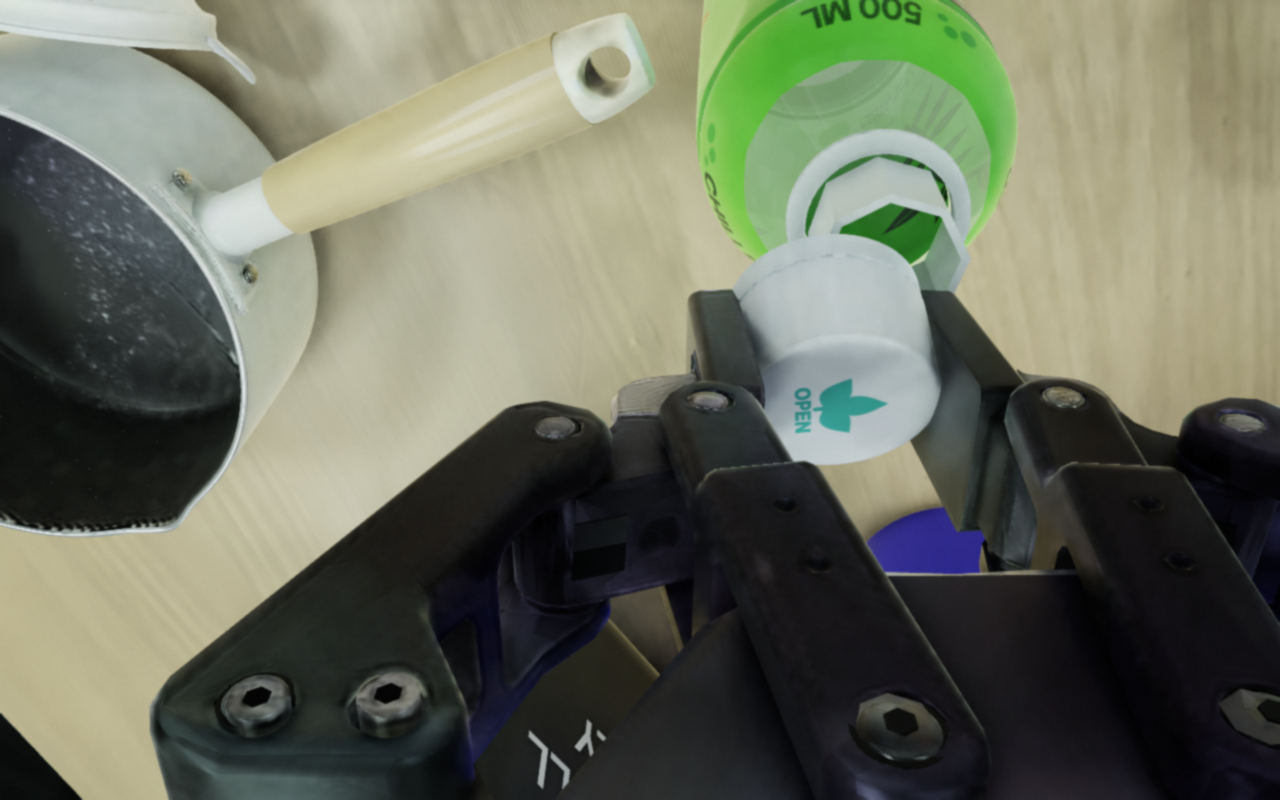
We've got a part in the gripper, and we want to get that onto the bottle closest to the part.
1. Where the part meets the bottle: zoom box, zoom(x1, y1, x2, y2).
zoom(490, 60, 980, 550)
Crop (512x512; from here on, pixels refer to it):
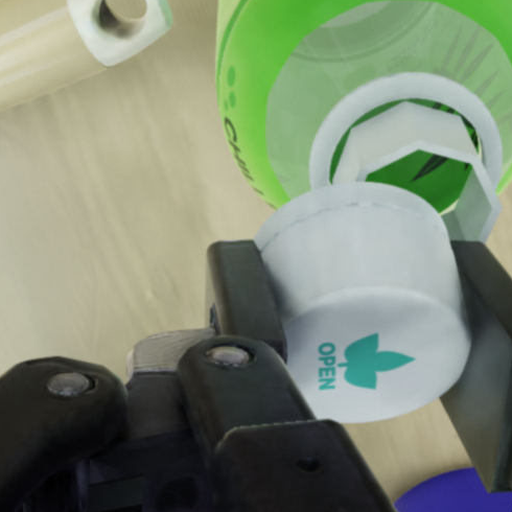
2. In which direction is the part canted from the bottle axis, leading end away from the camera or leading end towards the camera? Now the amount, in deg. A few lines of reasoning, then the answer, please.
Leading end at (347, 255)
20 mm back along its center line: (363, 359)
If it were straight, that would be at (358, 323)
The difference has a component of 40.2 px away from the camera
At about 6.22 px/mm, that's 40.2 / 6.22 = 6.5 mm
Its rear end leans asin(6.5 / 20) = 19° that way, so its leading end points towards the camera
=> Towards, 19°
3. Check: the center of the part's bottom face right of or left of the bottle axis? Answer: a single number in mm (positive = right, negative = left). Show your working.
Leading end at (347, 255), bottle at (419, 215)
Gap along the axis ≈ 9.2 mm
Pushed straight on, it lands at (342, 228)
Its miss has a component of 77.5 px left
Scale that way ≈ 6.58 px/mm
Offset = 77.5 / 6.58 = 11.8 mm
=> -11.8
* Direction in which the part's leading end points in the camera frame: [0.00, -0.78, 0.63]
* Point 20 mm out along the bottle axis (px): (437, 276)
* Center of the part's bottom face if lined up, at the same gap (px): (427, 242)
